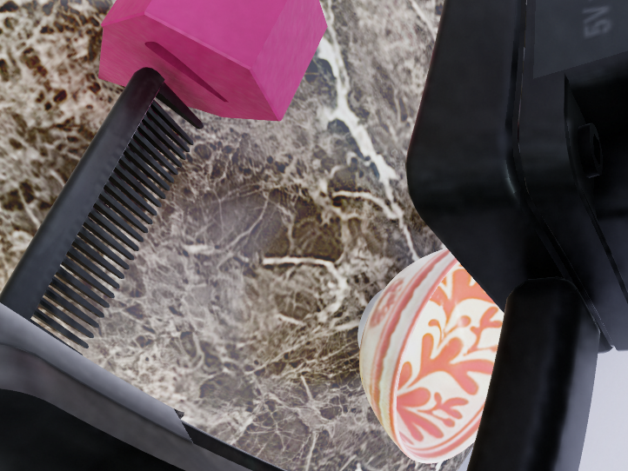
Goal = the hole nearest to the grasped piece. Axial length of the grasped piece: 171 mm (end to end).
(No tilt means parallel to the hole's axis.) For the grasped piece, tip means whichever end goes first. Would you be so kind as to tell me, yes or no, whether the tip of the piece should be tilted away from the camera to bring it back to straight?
No
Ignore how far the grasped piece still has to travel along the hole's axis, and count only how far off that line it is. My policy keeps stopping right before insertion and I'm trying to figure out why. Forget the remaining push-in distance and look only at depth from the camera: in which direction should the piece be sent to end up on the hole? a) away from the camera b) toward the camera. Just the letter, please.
b
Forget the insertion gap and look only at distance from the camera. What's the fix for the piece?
Move it toward the camera.
